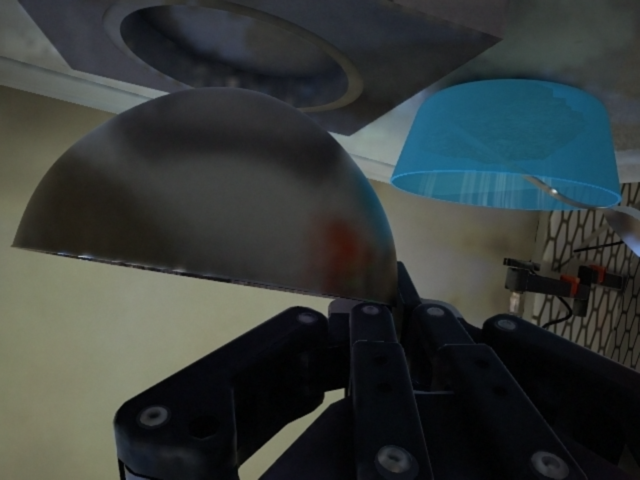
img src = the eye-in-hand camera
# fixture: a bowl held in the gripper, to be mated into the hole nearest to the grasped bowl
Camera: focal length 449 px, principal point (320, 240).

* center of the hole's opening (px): (239, 68)
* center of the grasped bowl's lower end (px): (252, 110)
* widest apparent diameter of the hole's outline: 236 px
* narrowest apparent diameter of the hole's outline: 84 px
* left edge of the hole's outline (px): (122, 38)
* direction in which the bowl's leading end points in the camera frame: [0.16, -0.98, 0.14]
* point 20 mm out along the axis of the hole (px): (229, 122)
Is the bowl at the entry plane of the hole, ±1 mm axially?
no
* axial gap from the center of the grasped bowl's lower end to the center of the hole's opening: 14.0 mm
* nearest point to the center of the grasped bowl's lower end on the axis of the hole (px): (232, 106)
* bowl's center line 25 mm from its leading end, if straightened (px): (240, 178)
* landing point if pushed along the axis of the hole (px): (258, 73)
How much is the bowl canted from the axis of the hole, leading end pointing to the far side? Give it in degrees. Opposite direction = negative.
6.3
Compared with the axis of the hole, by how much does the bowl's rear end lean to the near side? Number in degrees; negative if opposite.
6.3
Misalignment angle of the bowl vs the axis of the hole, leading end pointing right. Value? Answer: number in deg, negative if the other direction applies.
1.2
